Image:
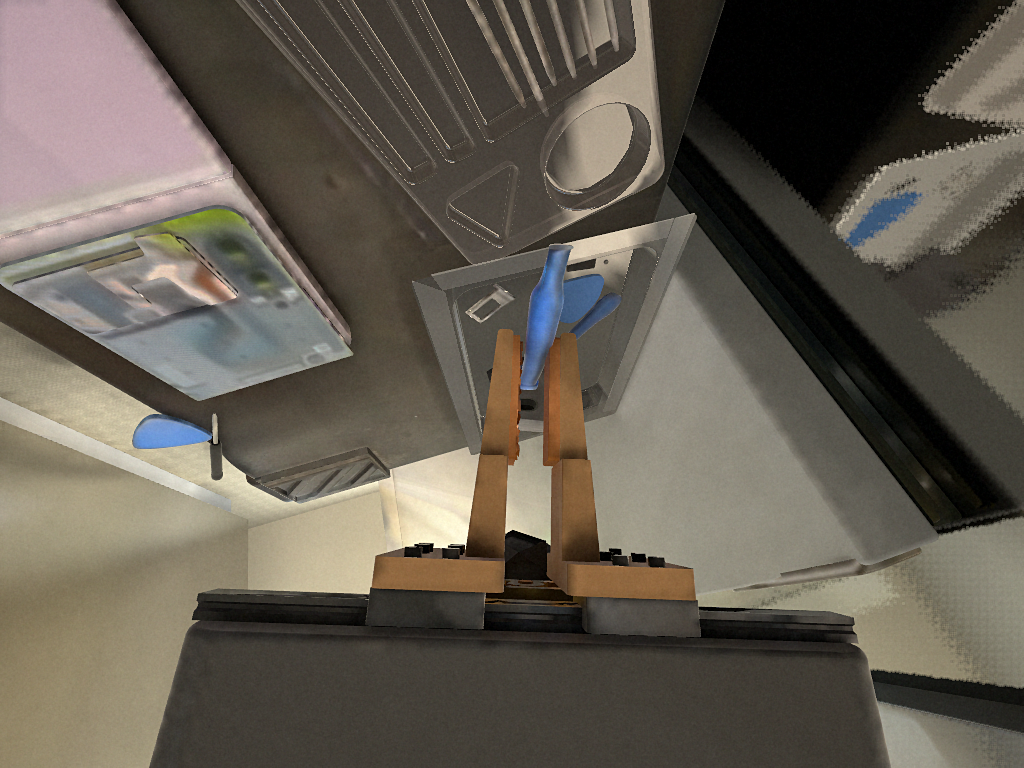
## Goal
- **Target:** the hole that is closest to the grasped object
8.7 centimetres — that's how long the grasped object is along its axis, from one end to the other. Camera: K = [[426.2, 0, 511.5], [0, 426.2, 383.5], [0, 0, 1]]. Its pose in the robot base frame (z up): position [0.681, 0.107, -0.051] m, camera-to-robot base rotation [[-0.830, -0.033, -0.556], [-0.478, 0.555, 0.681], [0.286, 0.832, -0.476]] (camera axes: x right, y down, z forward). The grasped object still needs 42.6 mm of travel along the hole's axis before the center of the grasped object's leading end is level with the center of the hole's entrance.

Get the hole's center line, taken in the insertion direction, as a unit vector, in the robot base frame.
[-0.53, 0.82, -0.22]
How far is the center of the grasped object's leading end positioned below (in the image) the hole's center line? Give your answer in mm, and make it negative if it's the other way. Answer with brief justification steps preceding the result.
Leading end at [525, 387], hole at [526, 404]
Gap along the axis ≈ 42.6 mm
Pushed straight in, it lands at [521, 412]
Its miss has a component of 8.4 px down in the image
Scale that way ≈ 2.05 px/mm
Offset = 8.4 / 2.05 = 4.1 mm
Final answer: 4.1
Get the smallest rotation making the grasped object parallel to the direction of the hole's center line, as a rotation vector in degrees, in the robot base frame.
[-1, 0, 1]
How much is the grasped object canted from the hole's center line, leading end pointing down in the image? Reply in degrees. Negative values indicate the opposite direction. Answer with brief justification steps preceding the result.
Leading end at [525, 387]
50 mm back along its center line: [539, 331]
If it were straight, that would be at [535, 334]
The difference has a component of 3.1 px up in the image
At about 3.49 px/mm, that's 3.1 / 3.49 = 0.9 mm
Its rear end leans asin(0.9 / 50) = 1° that way, so its leading end points down in the image
Final answer: 1
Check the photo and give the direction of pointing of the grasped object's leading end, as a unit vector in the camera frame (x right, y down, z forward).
[-0.04, 0.30, 0.95]
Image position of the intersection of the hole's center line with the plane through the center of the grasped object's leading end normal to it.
[532, 377]
